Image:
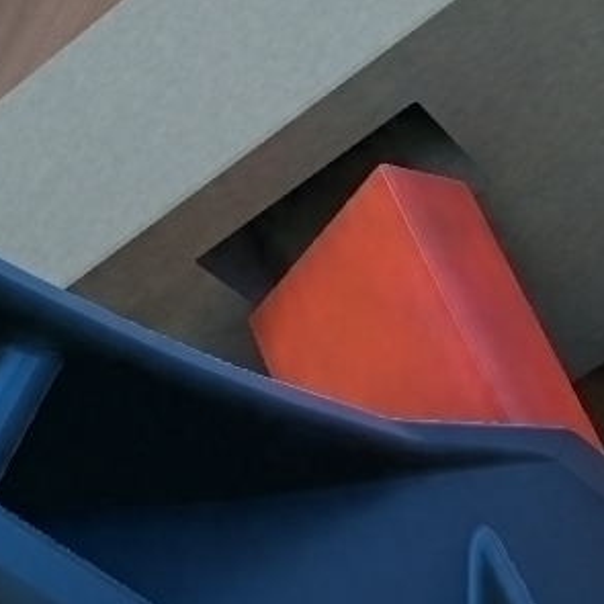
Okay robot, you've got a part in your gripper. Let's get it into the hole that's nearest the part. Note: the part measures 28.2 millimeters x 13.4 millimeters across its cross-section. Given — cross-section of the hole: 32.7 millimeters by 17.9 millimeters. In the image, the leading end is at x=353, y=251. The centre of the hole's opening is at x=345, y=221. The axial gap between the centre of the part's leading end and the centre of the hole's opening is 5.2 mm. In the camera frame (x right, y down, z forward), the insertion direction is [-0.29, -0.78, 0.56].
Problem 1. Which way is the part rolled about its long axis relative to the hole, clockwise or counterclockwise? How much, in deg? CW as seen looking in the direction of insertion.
counterclockwise, 21 deg
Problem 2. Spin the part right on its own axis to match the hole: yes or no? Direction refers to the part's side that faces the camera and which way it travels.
yes
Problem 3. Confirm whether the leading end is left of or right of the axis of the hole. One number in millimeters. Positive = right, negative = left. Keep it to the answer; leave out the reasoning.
-0.3
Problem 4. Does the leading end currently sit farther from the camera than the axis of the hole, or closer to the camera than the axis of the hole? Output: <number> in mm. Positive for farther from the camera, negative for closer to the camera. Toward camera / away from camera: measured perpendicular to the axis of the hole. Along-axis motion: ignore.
-0.3
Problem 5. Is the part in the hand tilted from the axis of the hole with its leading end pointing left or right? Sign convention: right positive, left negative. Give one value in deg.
-4
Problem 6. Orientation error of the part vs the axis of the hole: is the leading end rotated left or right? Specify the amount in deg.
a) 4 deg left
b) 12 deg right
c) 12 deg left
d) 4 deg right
a
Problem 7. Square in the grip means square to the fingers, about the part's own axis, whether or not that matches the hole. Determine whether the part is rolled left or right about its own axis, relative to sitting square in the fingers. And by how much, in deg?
left, 7 deg
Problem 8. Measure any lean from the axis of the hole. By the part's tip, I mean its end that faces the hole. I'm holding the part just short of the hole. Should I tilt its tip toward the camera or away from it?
Away from the camera.
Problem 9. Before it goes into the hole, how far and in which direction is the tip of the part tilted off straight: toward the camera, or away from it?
9° toward the camera
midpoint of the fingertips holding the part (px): x=485, y=546
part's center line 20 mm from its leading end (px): x=417, y=390
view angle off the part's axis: 57 deg
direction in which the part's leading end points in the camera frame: [-0.38, -0.83, 0.42]
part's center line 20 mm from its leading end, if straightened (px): x=400, y=380
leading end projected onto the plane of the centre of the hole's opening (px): x=342, y=220
